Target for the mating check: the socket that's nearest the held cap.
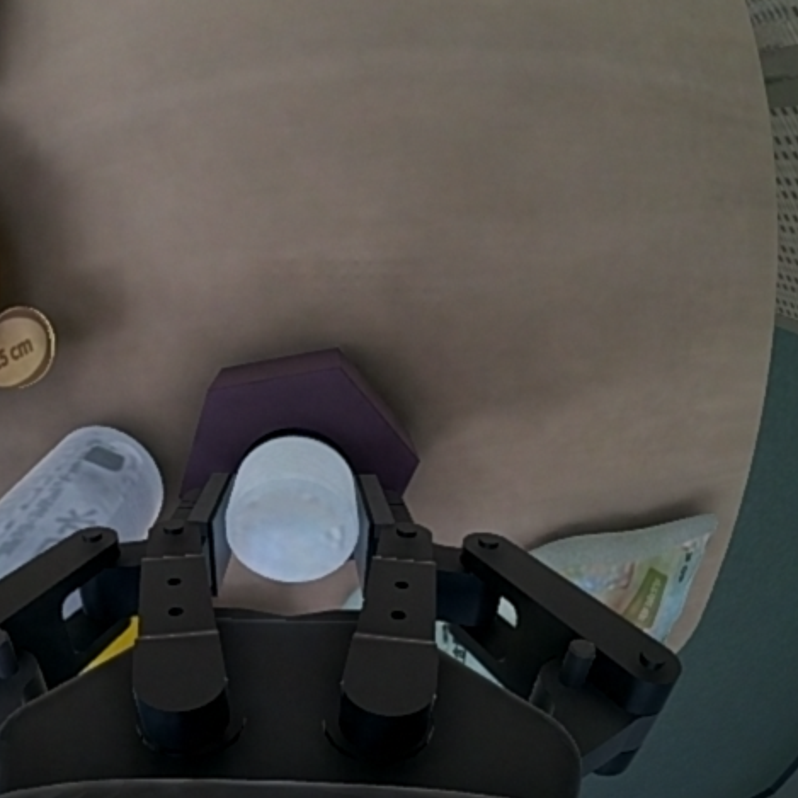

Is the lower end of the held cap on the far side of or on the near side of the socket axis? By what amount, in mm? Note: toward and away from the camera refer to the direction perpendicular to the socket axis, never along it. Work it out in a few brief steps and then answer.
Leading end at (295, 488), socket at (295, 481)
Gap along the axis ≈ 7.4 mm
Pushed straight in, it lands at (296, 477)
Its miss has a component of 4.3 px to the near side
Scale that way ≈ 2.65 px/mm
Offset = 4.3 / 2.65 = 1.6 mm
=> near side, 1.6 mm

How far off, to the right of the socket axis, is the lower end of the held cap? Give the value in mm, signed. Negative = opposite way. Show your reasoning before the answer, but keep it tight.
Leading end at (295, 488), socket at (295, 481)
Gap along the axis ≈ 7.4 mm
Pushed straight in, it lands at (296, 477)
Its miss has a component of 0.3 px right
Scale that way ≈ 3.02 px/mm
Offset = 0.3 / 3.02 = 0.1 mm
=> 0.1
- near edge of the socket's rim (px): (300, 427)
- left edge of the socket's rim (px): (237, 475)
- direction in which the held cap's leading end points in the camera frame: [0.05, -0.43, 0.90]
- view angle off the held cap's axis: 31°
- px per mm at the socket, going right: 3.0
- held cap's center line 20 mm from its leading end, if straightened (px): (291, 523)
